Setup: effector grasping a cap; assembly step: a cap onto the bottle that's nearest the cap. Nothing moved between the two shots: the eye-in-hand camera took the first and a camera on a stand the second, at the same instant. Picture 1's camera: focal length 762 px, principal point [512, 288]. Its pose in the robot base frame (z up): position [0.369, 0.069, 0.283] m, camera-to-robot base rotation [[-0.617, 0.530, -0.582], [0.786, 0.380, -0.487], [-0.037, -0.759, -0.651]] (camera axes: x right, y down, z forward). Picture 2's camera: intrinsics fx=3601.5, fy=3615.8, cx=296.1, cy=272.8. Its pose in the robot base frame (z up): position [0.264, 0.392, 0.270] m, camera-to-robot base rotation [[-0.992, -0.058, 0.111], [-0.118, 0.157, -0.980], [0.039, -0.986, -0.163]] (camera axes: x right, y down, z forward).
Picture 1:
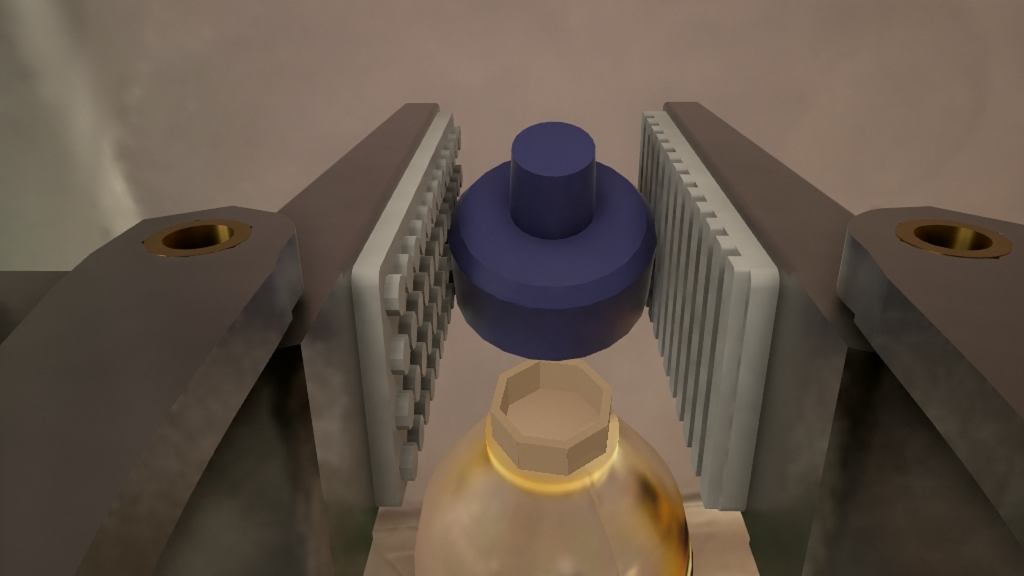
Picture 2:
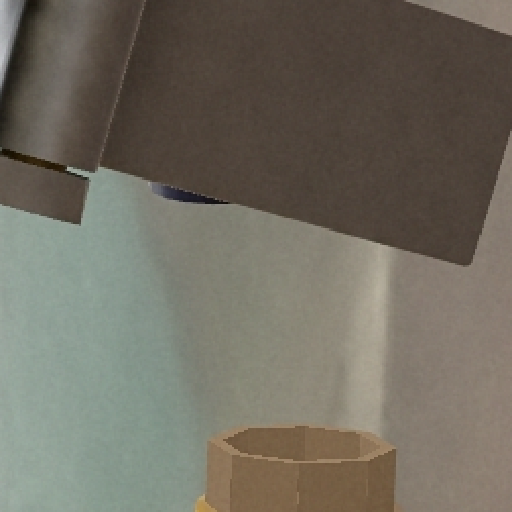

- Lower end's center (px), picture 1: [551, 280]
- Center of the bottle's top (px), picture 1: [552, 398]
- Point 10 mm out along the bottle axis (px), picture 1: [552, 354]
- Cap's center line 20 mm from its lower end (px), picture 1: [553, 162]
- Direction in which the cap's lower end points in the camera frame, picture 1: [0.03, 0.64, 0.77]
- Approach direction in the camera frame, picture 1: [0.04, 0.76, 0.65]
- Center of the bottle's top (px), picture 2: [302, 443]
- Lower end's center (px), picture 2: [269, 173]
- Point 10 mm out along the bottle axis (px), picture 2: [306, 349]
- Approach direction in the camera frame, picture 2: [-0.04, 0.99, 0.16]
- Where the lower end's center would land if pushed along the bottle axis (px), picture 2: [259, 446]
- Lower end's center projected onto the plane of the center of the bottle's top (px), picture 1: [551, 424]
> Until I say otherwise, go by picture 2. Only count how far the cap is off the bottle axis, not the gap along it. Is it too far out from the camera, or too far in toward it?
Too far in toward the camera, 2 mm.
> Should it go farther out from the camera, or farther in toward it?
Farther out from the camera, 2 mm.
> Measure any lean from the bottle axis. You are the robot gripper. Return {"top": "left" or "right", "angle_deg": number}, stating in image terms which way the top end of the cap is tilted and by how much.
{"top": "left", "angle_deg": 8}
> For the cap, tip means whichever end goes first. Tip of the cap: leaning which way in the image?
Right
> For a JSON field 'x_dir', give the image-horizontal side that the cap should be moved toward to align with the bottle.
right
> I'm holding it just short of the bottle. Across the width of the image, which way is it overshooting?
To the left.
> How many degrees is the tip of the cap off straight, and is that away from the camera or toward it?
6°, away from the camera
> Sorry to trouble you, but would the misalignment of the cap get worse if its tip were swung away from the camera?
Yes
